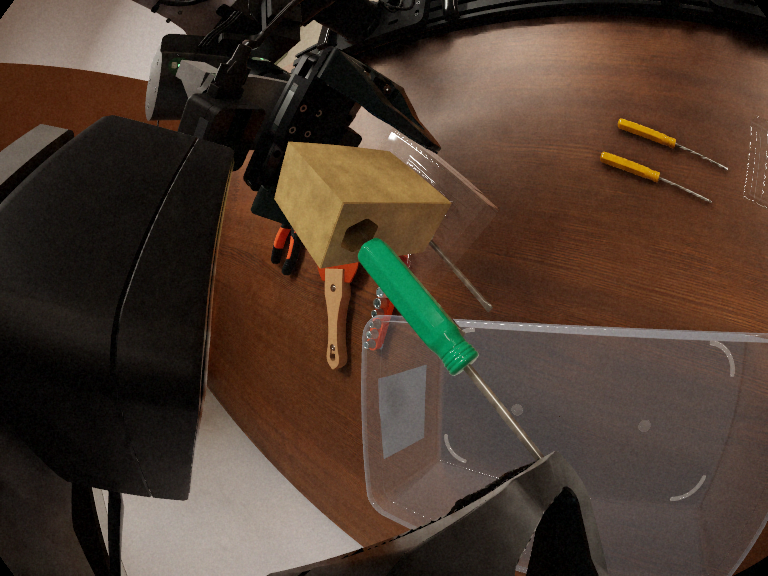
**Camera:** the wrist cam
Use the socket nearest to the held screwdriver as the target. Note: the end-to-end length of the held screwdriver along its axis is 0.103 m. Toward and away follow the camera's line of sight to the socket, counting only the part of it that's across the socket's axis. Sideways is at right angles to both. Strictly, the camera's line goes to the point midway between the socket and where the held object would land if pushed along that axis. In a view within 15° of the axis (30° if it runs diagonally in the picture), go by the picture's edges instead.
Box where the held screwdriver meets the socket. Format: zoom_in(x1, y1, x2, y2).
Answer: zoom_in(280, 170, 470, 360)
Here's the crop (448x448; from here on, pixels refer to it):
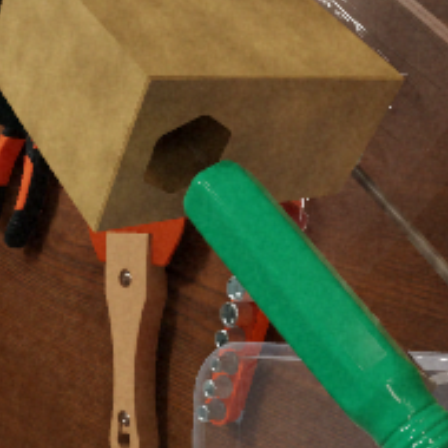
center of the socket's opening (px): [188, 155]
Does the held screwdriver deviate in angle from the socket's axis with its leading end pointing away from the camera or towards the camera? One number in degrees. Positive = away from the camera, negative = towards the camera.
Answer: -1
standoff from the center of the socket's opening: 7.6 mm
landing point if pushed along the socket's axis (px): [183, 150]
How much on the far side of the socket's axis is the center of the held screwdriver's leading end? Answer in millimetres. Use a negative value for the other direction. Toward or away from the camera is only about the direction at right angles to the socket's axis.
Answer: -1.8
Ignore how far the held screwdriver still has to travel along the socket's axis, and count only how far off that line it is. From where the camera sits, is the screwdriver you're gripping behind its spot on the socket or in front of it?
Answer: In front
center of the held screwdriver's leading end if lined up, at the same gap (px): [213, 186]
